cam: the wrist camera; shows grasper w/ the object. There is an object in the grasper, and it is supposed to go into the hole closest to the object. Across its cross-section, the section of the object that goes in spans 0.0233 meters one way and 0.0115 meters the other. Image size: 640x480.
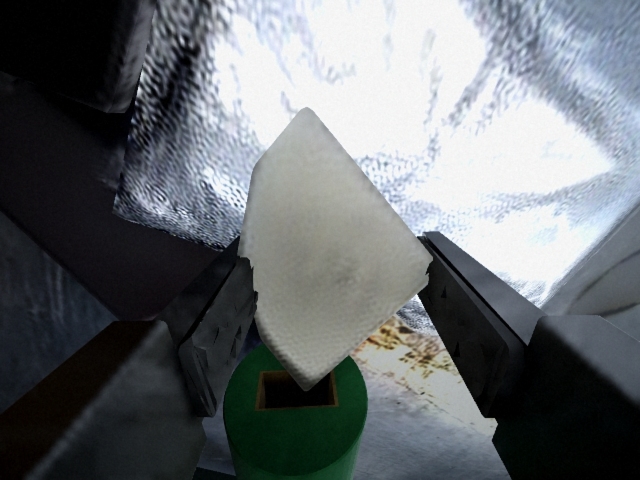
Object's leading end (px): [307, 374]
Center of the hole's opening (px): [297, 387]
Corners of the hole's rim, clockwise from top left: [263, 372], [330, 369], [334, 404], [258, 409]
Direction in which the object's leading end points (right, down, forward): [-0.05, 0.91, 0.40]
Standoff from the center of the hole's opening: 7.3 mm
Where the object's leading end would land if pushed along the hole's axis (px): [306, 388]
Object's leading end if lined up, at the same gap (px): [297, 373]

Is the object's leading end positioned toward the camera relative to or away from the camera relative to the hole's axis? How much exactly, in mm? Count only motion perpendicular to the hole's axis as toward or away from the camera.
Toward, 0.4 mm

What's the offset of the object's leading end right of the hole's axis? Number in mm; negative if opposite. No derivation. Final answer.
3.3

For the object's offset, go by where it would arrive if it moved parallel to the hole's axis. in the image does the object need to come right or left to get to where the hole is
left

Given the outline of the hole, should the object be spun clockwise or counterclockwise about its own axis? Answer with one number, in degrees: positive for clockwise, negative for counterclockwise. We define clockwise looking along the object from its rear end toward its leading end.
-7

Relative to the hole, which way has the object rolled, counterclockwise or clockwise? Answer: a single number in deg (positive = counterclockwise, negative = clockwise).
-7

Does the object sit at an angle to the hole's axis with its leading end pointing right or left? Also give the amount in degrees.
Left, 1 degree

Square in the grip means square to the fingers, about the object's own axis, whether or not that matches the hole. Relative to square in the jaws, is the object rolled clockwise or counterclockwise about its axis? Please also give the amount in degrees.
0 degrees

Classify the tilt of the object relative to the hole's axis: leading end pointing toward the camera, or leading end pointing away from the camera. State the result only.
Toward

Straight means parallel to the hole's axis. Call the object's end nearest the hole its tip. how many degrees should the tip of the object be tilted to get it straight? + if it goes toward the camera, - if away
-4°
